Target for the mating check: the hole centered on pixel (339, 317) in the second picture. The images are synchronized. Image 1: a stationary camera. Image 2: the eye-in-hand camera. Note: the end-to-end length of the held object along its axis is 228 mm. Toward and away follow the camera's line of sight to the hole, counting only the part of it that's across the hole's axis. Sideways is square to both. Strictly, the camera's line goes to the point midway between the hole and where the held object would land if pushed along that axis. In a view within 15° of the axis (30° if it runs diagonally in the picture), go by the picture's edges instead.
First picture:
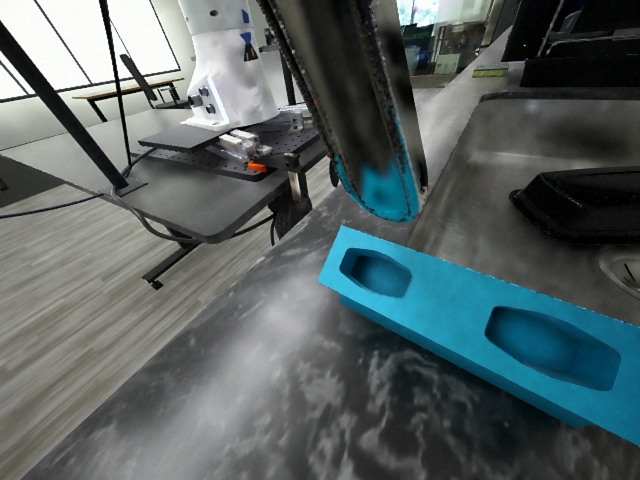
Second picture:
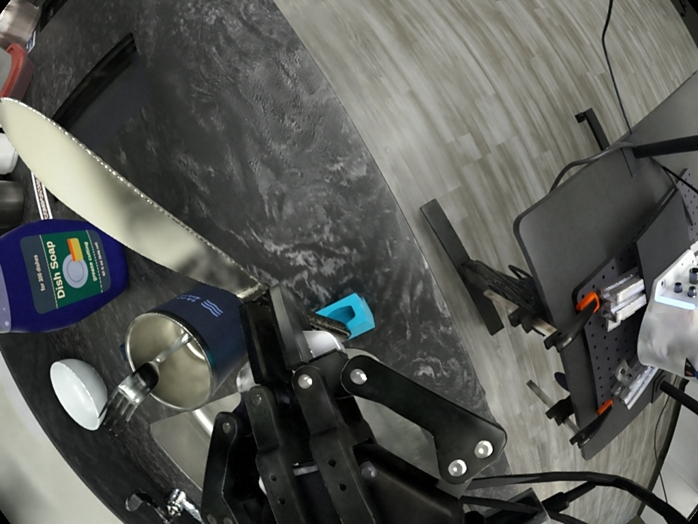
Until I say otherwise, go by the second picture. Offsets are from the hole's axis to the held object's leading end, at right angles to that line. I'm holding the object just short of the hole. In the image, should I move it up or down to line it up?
up

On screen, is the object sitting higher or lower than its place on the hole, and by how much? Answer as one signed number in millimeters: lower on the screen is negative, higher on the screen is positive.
-12.4 mm

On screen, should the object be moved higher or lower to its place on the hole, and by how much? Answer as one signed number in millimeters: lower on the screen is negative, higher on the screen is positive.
+12.4 mm

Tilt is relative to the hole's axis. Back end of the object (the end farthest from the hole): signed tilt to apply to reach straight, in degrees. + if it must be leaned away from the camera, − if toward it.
-3°

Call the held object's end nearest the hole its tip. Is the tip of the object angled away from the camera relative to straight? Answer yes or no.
no

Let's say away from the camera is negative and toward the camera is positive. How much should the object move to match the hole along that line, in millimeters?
-16.0 mm

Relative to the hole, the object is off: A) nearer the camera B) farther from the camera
A

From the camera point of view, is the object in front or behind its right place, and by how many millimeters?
In front, 16.0 mm
